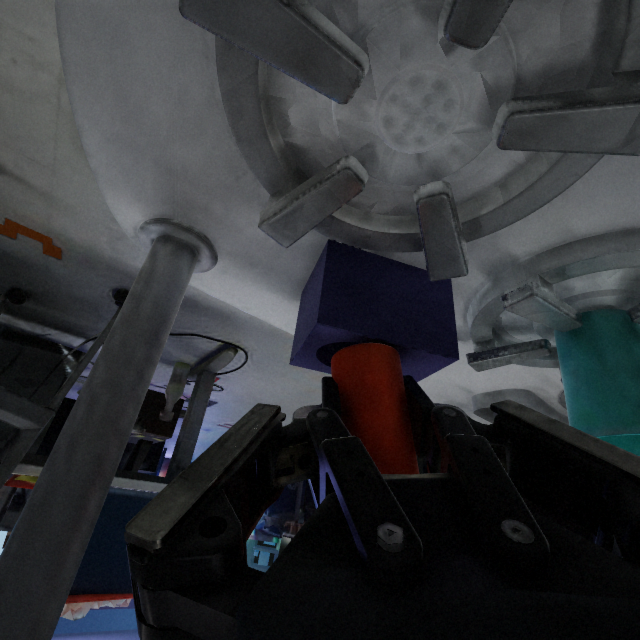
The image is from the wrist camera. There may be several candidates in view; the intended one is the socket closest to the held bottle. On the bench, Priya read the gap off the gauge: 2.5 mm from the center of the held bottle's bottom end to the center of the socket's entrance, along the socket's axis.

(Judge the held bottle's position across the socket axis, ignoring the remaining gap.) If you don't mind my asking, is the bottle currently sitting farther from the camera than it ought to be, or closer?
closer

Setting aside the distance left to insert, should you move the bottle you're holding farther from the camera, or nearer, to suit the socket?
Farther
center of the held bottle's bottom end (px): [364, 357]
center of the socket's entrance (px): [350, 358]
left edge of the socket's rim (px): [315, 355]
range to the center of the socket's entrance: 18.2 cm
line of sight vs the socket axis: 66°
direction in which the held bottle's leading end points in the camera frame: [-0.03, -0.85, 0.53]
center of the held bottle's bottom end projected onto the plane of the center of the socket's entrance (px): [364, 353]
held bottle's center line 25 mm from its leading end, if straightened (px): [362, 405]
